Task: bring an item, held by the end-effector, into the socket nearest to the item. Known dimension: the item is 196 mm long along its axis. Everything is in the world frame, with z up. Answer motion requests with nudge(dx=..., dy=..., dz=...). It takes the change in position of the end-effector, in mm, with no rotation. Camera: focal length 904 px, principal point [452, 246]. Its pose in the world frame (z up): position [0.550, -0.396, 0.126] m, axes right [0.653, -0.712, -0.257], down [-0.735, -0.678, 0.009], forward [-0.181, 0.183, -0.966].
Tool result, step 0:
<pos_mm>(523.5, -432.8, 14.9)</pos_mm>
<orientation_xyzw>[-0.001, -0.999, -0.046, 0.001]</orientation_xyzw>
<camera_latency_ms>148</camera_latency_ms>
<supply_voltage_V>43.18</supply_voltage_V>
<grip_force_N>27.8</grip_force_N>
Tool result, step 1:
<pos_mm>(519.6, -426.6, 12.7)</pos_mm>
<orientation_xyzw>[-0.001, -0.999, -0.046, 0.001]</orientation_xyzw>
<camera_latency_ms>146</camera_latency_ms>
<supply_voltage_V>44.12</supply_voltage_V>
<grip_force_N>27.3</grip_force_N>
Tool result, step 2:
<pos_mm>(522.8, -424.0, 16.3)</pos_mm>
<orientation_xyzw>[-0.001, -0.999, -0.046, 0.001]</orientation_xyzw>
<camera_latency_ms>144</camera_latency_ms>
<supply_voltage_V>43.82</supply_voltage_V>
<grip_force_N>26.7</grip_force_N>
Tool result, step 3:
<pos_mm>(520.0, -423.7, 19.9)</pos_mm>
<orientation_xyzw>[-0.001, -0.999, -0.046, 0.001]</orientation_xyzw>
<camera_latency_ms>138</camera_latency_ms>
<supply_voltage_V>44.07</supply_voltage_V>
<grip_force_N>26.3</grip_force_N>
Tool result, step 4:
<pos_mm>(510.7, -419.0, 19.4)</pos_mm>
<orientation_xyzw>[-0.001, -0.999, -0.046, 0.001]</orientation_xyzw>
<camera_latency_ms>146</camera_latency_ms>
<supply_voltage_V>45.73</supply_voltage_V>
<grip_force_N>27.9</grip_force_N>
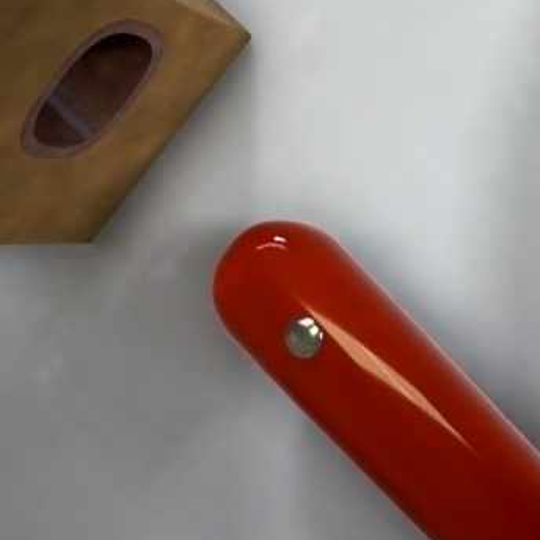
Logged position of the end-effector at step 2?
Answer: (522.8, -424.0, 16.3)
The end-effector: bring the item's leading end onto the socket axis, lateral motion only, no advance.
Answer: nudge(dx=1.7, dy=0.0, dz=3.8)
